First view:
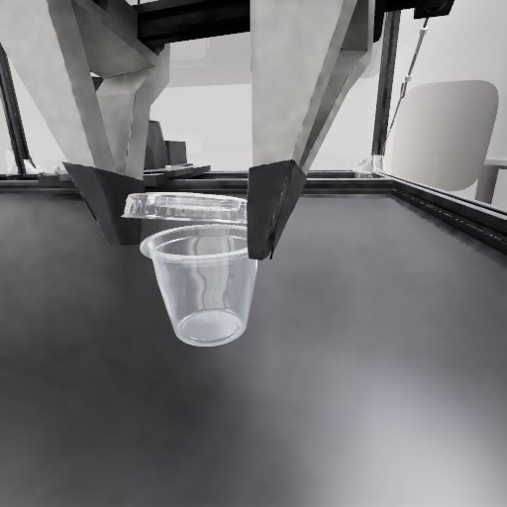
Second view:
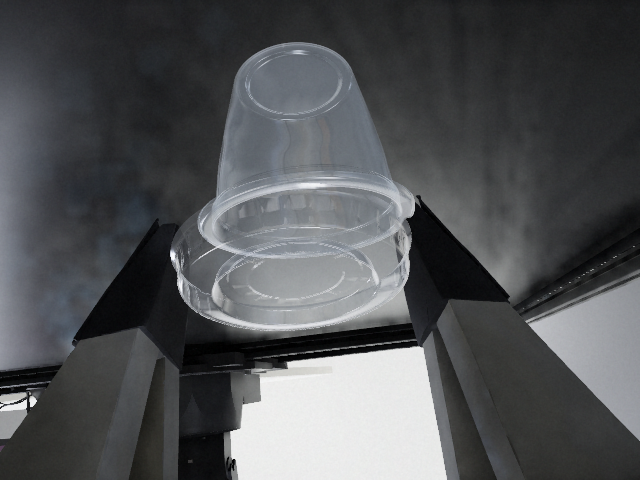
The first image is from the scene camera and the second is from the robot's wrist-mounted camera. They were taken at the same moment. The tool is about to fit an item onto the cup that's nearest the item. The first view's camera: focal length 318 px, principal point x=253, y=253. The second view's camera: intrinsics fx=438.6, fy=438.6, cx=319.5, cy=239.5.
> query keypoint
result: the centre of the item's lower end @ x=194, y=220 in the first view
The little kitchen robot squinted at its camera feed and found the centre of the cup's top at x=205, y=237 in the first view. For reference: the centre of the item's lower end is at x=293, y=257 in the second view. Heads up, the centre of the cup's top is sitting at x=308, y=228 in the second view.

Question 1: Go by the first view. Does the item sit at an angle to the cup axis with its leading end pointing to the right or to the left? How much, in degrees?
Left, 6°

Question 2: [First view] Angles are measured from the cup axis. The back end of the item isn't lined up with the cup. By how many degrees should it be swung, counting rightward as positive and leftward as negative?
-6°

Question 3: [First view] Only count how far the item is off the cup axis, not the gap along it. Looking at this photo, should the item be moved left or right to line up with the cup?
It should be moved right.

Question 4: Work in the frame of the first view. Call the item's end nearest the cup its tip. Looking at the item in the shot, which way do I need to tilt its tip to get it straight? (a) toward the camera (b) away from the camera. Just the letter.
b
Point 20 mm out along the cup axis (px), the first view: x=201, y=179
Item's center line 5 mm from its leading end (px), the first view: x=195, y=206
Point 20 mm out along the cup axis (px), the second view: x=318, y=326
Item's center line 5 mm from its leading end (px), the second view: x=295, y=280
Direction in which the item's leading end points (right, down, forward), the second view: [-0.10, -0.84, 0.53]
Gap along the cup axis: 5.9 mm
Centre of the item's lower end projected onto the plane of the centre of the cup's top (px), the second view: x=291, y=230
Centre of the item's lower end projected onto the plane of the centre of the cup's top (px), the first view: x=196, y=237
